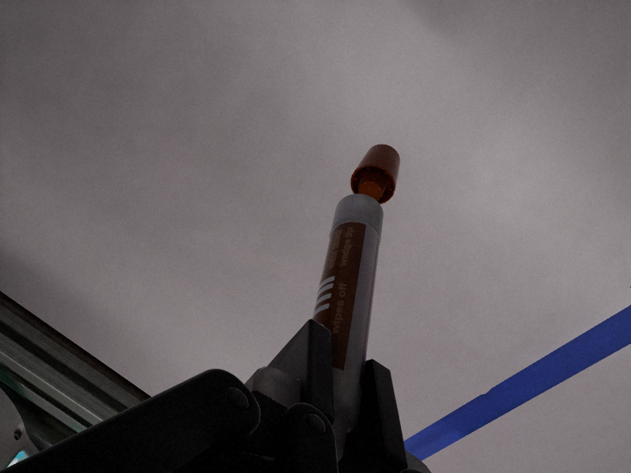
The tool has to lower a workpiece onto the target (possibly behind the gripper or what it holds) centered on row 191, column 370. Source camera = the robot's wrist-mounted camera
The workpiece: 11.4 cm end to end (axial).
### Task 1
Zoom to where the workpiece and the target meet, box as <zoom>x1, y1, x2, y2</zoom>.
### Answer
<zoom>270, 130, 430, 290</zoom>
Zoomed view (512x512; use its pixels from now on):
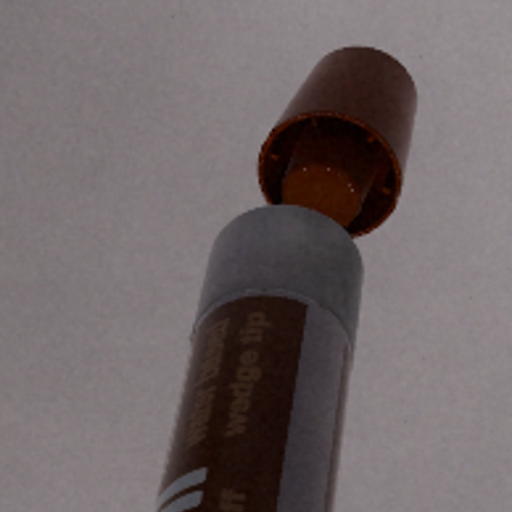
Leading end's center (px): (286, 268)
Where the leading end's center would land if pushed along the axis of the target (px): (322, 177)

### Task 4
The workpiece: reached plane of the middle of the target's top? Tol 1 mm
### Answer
No
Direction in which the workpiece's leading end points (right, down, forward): [0.15, -0.60, 0.79]
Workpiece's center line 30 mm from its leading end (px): (257, 435)

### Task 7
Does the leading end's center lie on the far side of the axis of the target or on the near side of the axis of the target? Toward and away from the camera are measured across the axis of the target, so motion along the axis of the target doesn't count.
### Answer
Near side

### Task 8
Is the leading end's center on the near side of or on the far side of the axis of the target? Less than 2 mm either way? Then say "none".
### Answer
Near side
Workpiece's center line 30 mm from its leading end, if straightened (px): (224, 417)
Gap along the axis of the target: 22 mm
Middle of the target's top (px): (320, 198)
